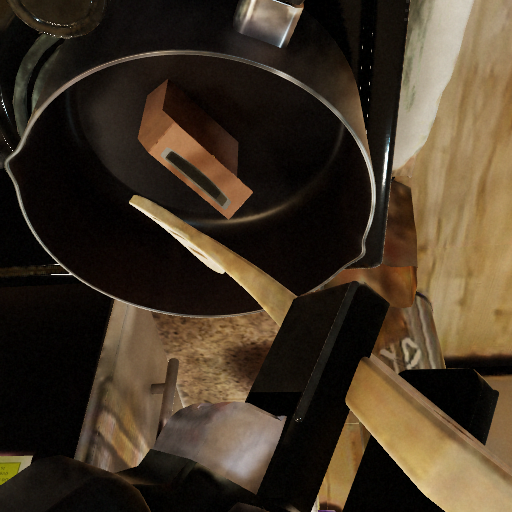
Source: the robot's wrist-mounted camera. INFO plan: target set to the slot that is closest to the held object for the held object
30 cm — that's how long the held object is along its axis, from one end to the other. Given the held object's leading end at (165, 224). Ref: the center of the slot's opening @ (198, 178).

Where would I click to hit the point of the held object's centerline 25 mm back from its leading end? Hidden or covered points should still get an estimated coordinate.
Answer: (172, 229)
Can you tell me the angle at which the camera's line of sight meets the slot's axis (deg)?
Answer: 23.4
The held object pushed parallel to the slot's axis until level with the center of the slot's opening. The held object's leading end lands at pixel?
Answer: (165, 223)
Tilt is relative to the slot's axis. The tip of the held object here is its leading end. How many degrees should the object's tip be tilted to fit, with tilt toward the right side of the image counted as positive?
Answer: -2.9°
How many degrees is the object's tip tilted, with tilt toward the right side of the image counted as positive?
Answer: 2.9°
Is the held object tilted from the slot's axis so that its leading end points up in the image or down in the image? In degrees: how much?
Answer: 15.2° down
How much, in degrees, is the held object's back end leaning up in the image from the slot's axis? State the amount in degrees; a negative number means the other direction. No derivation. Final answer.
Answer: 15.2
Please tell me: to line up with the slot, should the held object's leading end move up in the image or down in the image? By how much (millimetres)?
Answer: 25.0 mm up
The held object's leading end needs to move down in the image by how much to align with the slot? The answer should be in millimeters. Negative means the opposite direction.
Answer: -25.0
